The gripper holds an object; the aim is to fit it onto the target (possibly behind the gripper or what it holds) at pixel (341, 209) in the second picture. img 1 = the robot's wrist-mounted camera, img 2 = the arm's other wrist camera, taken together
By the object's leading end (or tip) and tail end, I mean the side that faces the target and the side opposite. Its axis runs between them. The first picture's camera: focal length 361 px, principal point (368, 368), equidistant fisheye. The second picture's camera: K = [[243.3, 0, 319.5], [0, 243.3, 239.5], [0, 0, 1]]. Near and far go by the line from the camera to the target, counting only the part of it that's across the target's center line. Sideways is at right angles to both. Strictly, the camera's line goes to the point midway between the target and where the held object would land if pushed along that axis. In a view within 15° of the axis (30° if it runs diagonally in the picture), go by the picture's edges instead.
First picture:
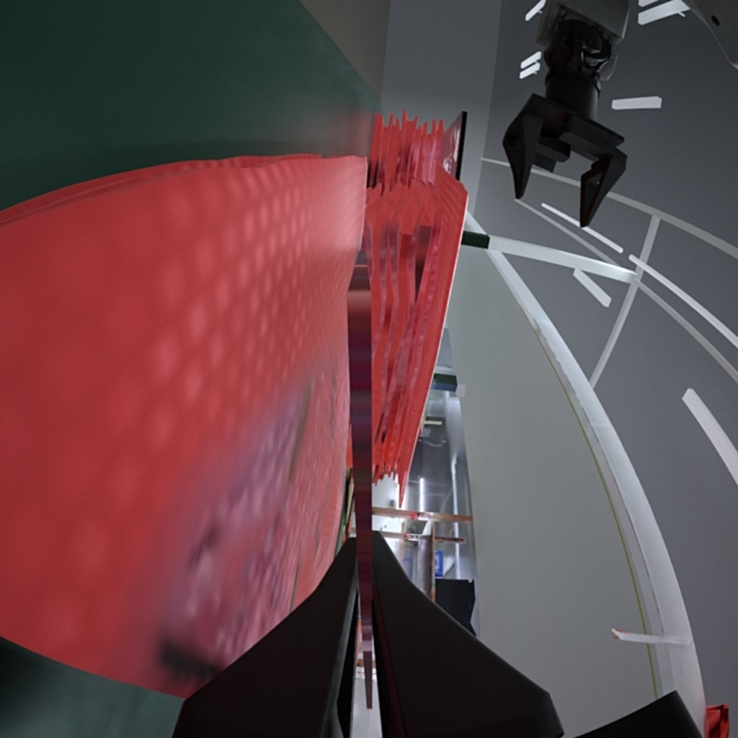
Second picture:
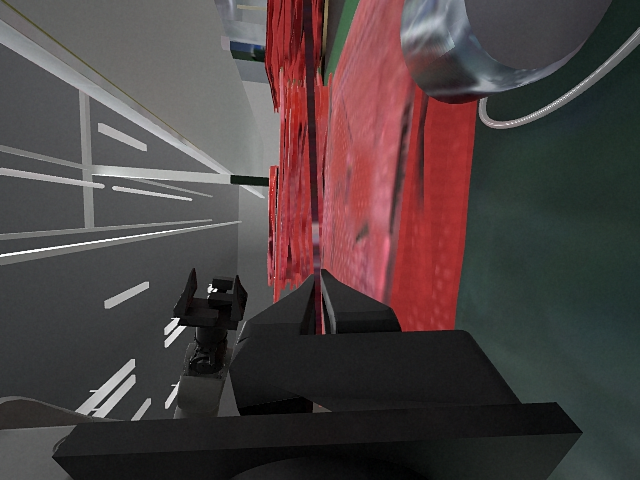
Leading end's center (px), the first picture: (362, 507)
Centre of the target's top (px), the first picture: (321, 495)
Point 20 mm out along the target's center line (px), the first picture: (362, 501)
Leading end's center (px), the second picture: (317, 197)
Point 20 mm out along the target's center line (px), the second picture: (317, 208)
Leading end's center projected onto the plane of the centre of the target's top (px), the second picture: (341, 199)
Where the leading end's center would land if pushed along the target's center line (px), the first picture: (323, 501)
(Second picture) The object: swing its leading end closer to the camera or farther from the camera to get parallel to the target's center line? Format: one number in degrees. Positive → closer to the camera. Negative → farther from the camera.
-7
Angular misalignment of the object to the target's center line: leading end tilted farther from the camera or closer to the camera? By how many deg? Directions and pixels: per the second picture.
Closer, 7°
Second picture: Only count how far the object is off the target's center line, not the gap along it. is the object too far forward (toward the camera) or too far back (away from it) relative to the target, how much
too far back, 2.7 mm
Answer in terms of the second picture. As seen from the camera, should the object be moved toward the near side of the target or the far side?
near
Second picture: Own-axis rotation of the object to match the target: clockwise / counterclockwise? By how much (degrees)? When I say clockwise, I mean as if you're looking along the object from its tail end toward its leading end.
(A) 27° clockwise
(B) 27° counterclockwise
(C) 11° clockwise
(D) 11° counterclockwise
D
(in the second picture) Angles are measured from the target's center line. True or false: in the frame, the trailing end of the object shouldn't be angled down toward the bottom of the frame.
True
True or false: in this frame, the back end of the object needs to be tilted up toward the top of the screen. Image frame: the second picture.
True
